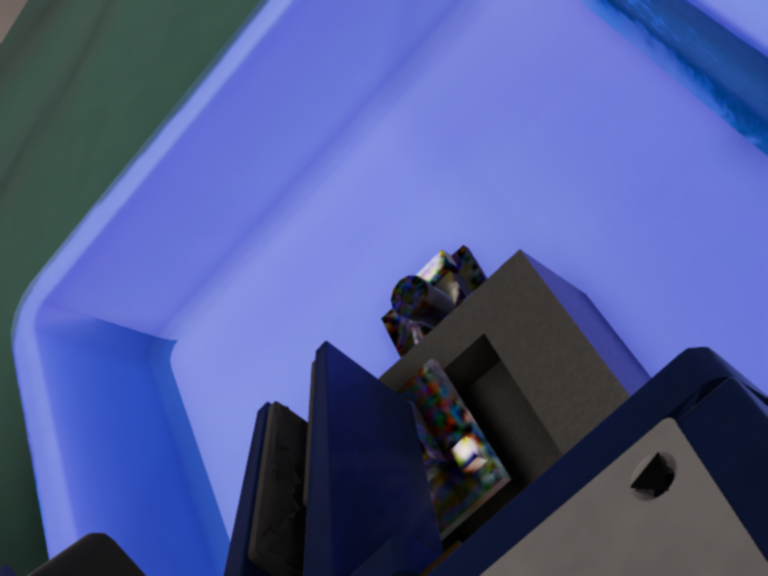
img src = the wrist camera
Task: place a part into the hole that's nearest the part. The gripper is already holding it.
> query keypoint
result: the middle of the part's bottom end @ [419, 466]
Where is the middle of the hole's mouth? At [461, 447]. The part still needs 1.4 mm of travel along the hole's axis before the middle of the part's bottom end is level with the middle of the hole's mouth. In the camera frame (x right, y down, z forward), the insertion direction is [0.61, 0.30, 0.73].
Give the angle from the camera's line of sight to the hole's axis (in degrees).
34 degrees
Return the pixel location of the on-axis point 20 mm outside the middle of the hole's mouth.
[413, 433]
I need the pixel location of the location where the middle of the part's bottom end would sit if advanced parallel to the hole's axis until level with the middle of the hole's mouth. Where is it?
[422, 466]
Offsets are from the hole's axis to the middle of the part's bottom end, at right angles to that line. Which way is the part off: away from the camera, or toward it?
away
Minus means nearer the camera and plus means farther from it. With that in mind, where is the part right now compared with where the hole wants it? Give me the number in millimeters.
+9.9 mm
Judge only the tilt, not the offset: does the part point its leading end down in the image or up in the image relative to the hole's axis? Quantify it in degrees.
down, 1 degree
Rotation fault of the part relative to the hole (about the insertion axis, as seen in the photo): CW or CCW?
CCW
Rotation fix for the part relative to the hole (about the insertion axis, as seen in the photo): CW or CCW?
CW
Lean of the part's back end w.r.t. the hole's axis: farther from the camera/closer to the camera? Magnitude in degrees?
farther, 2 degrees
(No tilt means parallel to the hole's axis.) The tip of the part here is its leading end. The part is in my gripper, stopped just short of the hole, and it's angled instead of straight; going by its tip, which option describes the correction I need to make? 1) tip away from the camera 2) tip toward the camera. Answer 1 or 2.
1
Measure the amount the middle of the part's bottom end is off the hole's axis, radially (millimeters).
12.1 mm
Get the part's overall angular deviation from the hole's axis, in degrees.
2 degrees
